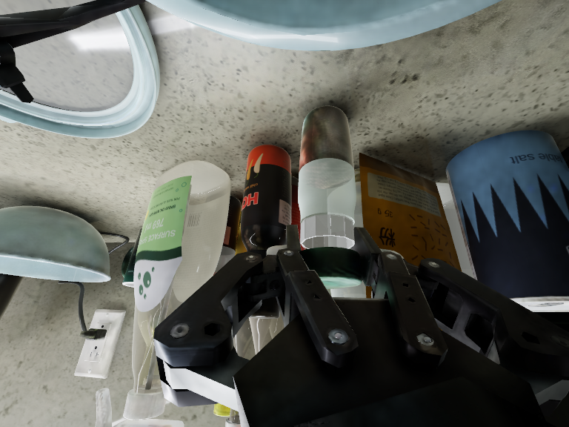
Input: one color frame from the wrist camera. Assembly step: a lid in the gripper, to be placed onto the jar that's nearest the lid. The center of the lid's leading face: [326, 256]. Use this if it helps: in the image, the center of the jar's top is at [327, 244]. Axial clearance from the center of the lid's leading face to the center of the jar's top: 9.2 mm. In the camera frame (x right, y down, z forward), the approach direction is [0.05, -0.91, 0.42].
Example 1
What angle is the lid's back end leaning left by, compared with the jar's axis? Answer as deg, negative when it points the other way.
-2
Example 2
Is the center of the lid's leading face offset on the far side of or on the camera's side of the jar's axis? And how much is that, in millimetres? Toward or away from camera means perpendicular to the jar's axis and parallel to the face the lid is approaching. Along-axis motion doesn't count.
Camera's side, 3.2 mm
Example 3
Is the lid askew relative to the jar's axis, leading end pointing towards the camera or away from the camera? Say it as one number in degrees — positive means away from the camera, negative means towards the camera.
+1
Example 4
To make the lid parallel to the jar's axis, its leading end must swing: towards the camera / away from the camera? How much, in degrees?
Towards, 1°
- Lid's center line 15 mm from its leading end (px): [327, 280]
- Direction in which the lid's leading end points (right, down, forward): [0.02, -0.90, 0.43]
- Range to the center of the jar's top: 17.2 cm
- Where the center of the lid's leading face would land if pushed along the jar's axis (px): [326, 242]
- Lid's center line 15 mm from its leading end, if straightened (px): [327, 280]
